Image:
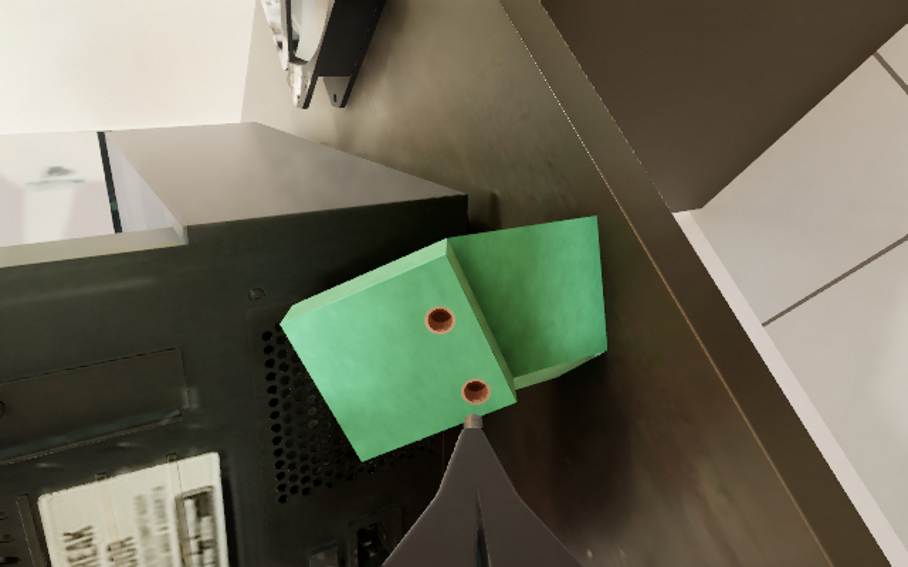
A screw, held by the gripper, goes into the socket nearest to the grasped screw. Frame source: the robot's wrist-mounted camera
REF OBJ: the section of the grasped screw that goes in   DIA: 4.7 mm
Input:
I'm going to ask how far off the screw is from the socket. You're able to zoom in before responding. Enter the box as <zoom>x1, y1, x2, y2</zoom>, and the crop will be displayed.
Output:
<zoom>400, 320, 550, 470</zoom>
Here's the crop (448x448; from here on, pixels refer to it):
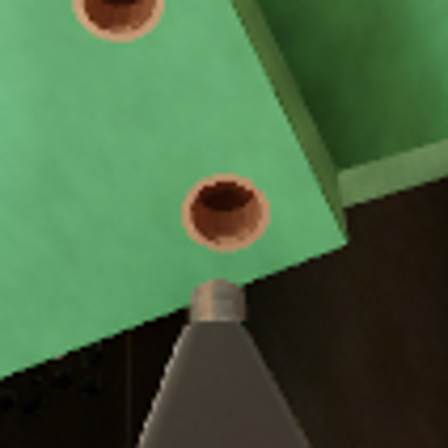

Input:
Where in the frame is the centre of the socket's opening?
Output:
[225, 213]

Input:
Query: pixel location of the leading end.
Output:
[217, 295]

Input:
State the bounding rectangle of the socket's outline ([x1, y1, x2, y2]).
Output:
[190, 182, 261, 244]

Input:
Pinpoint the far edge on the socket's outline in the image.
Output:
[227, 244]

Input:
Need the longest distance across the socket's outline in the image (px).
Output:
71 px

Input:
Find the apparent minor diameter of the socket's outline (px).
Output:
62 px

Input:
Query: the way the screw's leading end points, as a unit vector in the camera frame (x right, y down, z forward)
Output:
[0.00, -0.48, 0.87]

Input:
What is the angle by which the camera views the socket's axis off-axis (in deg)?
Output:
30°

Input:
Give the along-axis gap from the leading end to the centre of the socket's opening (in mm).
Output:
10.8 mm

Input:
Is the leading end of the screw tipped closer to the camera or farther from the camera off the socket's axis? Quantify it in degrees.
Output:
Unclear from this view: somewhere between 22° closer and 14° farther. A closer look or another angle would help.

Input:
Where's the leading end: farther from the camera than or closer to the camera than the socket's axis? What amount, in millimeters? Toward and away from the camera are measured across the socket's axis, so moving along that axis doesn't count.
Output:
farther, 1.8 mm
